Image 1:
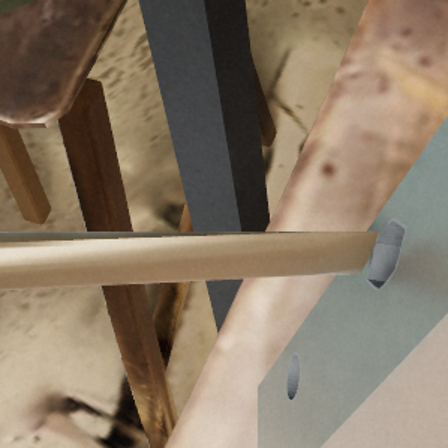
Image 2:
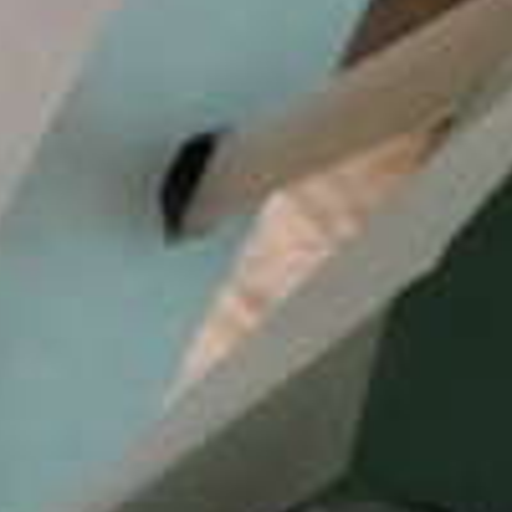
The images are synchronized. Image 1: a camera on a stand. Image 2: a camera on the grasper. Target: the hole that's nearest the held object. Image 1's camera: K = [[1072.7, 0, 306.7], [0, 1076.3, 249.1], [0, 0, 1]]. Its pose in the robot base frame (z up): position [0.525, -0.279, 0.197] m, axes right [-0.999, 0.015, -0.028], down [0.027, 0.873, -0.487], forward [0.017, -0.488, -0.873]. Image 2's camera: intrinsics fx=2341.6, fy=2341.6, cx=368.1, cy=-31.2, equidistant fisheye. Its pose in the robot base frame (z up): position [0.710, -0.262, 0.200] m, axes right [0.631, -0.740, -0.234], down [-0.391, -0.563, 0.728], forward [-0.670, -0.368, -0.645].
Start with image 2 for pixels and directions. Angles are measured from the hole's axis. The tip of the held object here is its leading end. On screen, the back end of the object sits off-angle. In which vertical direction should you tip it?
Down

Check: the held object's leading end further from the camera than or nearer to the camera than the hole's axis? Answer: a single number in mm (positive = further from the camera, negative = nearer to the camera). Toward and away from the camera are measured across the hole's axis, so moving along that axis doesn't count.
-1.8

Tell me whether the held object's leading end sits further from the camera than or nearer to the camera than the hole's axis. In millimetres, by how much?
1.8 mm nearer
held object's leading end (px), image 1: [369, 253]
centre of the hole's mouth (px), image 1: [385, 255]
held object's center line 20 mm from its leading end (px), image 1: [235, 256]
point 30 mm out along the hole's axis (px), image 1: [189, 227]
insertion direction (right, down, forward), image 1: [0.95, 0.13, 0.27]
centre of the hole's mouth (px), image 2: [199, 185]
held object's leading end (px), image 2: [198, 191]
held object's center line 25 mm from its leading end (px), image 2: [308, 136]
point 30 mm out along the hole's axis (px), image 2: [336, 169]
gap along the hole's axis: 3.2 mm
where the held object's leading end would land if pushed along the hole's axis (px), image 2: [185, 192]
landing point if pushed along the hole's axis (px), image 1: [389, 256]

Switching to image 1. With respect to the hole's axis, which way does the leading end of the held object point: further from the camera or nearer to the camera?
nearer
